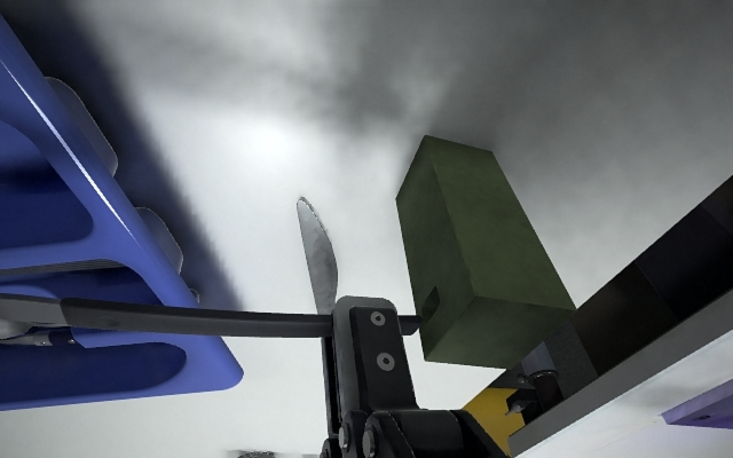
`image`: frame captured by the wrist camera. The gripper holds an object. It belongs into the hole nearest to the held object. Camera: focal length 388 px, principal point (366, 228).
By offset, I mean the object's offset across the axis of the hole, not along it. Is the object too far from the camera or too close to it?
Too far from the camera, by 3.8 mm.

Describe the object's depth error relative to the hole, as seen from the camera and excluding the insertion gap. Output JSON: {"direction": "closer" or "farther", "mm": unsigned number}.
{"direction": "farther", "mm": 3.8}

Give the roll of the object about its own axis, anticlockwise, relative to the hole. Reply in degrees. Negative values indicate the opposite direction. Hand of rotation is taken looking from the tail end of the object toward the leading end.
-1

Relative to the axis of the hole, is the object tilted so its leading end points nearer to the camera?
no

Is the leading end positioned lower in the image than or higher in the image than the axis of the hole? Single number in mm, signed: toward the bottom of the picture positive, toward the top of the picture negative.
+7.9

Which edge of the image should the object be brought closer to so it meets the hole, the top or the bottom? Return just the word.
top

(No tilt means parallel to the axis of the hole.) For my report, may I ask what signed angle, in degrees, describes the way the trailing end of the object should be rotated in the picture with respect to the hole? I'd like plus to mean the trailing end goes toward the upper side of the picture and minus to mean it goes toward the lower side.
+3°

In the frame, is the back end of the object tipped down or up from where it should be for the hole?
down

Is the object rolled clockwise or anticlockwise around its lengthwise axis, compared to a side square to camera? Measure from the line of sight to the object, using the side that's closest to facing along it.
anticlockwise

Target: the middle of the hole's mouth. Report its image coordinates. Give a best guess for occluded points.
(430, 305)

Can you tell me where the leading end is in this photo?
(418, 325)

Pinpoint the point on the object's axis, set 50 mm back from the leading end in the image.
(284, 319)

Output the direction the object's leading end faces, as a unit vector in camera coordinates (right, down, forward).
[0.94, 0.12, 0.32]

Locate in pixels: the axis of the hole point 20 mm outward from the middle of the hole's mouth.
(379, 298)

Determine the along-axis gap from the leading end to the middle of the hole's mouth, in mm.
2.3 mm

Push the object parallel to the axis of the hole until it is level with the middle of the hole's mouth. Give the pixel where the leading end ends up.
(424, 326)

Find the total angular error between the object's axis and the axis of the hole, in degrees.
5°
